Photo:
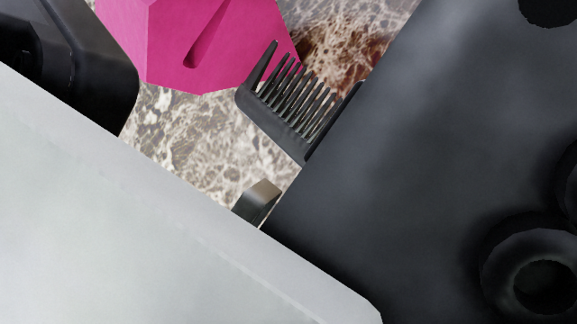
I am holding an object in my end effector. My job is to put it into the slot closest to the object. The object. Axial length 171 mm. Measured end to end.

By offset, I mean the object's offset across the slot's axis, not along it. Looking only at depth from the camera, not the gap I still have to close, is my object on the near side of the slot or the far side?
It's on the far side.
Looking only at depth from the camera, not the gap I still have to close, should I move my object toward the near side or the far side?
Toward the near side.
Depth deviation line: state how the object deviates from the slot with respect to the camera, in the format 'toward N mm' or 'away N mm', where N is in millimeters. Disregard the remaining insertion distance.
away 4.5 mm
